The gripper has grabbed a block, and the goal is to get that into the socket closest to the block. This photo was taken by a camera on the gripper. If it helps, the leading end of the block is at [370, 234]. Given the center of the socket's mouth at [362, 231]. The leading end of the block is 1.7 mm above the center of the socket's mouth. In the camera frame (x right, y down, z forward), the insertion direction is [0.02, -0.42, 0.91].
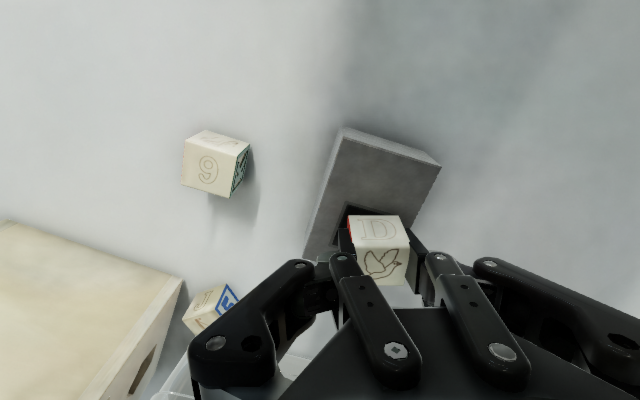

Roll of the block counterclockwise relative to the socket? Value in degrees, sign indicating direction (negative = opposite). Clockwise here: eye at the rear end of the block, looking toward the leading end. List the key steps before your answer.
Across its leading end, its midline runs from [346, 234] to [395, 234]
Matched to the socket, that would run from [347, 228] to [393, 239]
So it's rolled about 17° counterclockwise
So: 17

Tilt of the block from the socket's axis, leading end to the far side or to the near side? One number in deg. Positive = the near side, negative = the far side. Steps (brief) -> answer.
If it were straight, the block would be seen about 33° from end-on
It's seen about 38° from end-on
Its rear end leans 38 - 33 = 5° to the far side, so its leading end points to the near side
So: 5

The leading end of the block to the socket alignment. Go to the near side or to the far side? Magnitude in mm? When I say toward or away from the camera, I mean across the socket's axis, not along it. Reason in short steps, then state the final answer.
Leading end at [370, 234], socket at [362, 231]
Gap along the axis ≈ 1.7 mm
Pushed straight in, it lands at [370, 232]
Its miss has a component of 2.7 px to the far side
Scale that way ≈ 1.34 px/mm
Offset = 2.7 / 1.34 = 2.0 mm
So: 2.0 mm to the near side

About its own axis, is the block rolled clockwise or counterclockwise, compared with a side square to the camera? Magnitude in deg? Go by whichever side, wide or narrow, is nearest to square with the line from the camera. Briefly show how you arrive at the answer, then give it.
Across its leading end, its midline runs from [346, 234] to [395, 234]
Square to the camera, that would run from [347, 239] to [395, 228]
So it's rolled about 16° clockwise
So: 16° clockwise

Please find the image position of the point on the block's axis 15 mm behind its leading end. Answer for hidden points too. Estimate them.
[374, 249]

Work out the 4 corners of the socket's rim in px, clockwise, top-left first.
[347, 204], [395, 217], [377, 256], [331, 244]

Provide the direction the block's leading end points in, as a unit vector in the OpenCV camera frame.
[0.00, -0.50, 0.87]

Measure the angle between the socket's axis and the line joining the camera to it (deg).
32
